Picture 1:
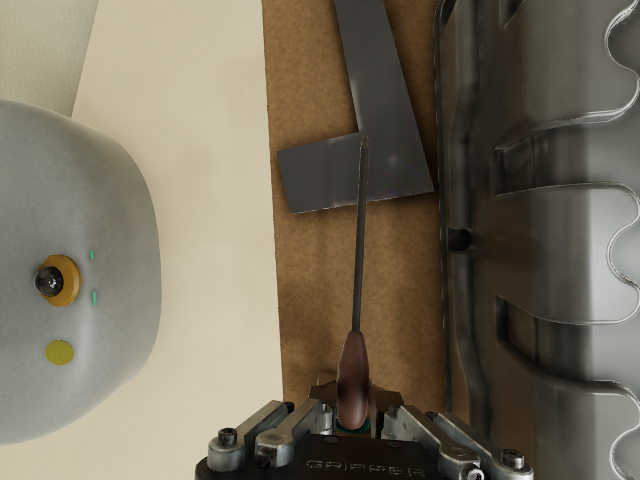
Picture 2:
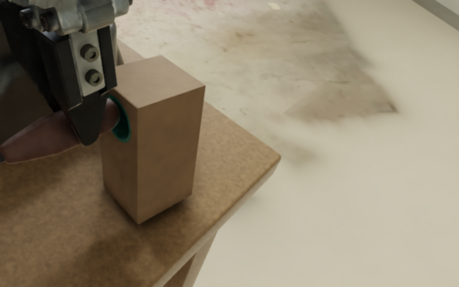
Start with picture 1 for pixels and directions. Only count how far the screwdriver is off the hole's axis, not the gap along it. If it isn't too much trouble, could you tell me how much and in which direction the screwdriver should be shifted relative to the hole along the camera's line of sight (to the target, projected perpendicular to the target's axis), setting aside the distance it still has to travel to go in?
6.1 mm away from the camera
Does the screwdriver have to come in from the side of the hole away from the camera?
No
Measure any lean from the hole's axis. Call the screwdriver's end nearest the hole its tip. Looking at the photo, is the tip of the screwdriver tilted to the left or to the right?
To the right.
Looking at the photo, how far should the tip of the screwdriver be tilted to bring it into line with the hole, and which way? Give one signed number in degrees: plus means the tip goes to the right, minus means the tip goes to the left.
-4.7°
